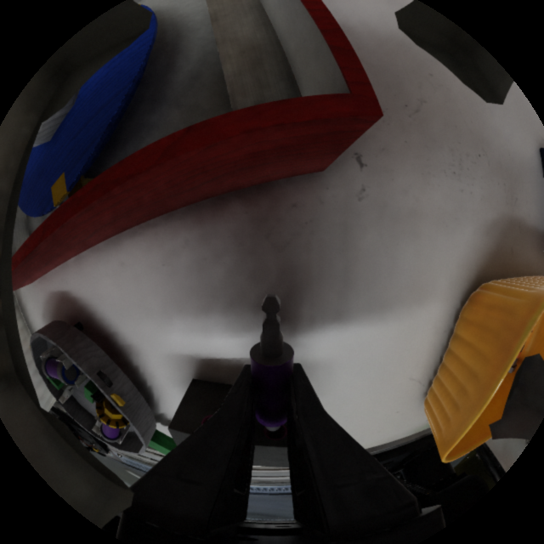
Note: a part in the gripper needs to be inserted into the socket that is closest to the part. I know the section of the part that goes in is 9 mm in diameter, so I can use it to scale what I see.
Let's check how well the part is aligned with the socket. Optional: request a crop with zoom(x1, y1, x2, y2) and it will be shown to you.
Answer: zoom(210, 370, 310, 470)
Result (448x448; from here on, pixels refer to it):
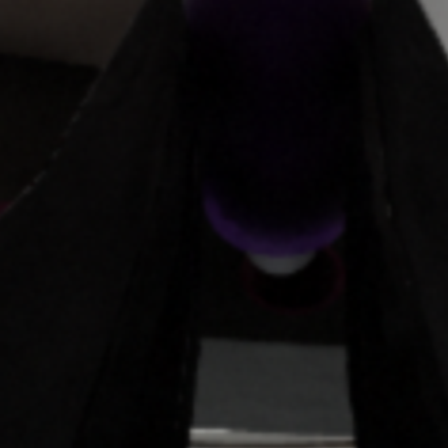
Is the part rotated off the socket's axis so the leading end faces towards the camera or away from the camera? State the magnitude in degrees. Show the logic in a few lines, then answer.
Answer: Leading end at [281, 256]
30 mm back along its center line: [279, 115]
If it were straight, that would be at [295, 112]
The difference has a component of 4.7 px towards the camera
At about 6.6 px/mm, that's 4.7 / 6.6 = 0.7 mm
Its tail end leans asin(0.7 / 30) = 1° that way, so its leading end points away from the camera
=> Away, 1°
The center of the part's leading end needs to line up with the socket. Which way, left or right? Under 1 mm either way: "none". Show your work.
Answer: Leading end at [281, 256], socket at [293, 273]
Gap along the axis ≈ 4.6 mm
Pushed straight in, it lands at [279, 273]
Its miss has a component of 13.8 px left
Scale that way ≈ 7.68 px/mm
Offset = 13.8 / 7.68 = 1.8 mm
=> Right
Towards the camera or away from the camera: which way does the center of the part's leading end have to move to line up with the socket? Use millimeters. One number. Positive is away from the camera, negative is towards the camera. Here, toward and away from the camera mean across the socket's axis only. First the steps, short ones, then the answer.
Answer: Leading end at [281, 256], socket at [293, 273]
Gap along the axis ≈ 4.6 mm
Pushed straight in, it lands at [279, 273]
Its miss has a component of 1.5 px towards the camera
Scale that way ≈ 5.94 px/mm
Offset = 1.5 / 5.94 = 0.3 mm
=> 0.3
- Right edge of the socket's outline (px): [337, 277]
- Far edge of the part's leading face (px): [283, 233]
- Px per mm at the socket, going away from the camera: 5.9
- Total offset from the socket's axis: 1.8 mm
